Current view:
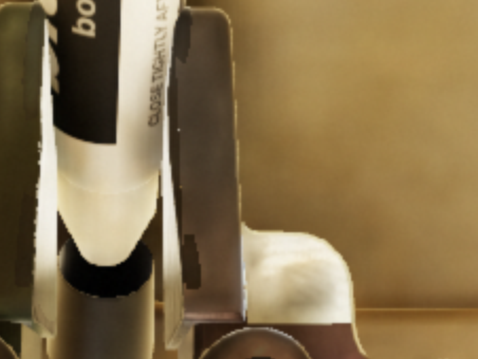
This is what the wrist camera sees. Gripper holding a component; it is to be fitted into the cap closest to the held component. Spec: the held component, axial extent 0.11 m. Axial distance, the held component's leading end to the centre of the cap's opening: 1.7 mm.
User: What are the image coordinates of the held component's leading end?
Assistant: (105,246)
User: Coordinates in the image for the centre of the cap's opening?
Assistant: (105,262)
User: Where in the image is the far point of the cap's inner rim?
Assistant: (107,228)
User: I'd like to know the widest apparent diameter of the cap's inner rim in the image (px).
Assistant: 93
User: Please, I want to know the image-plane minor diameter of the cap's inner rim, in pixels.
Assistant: 69
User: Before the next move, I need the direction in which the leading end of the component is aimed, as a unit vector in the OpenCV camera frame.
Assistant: [-0.02, 0.83, 0.56]
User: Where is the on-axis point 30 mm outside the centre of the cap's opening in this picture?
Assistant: (115,111)
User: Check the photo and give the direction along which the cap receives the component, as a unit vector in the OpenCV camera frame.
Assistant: [-0.04, 0.83, 0.56]
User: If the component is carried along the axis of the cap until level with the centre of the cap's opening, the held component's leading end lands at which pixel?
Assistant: (105,253)
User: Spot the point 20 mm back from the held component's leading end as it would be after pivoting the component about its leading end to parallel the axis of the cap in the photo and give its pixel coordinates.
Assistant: (111,149)
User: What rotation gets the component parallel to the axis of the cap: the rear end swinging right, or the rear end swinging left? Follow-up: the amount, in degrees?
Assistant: 1.5° right
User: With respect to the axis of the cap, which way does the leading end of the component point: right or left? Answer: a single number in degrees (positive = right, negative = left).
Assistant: 1.5
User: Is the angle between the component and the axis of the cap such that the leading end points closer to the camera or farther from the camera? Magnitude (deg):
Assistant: 0.3° farther
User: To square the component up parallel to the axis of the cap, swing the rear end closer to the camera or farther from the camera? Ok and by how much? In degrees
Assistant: 0.3° farther
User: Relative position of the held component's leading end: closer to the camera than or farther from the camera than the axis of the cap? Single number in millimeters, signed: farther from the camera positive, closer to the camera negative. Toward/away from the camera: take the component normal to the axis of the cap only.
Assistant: 2
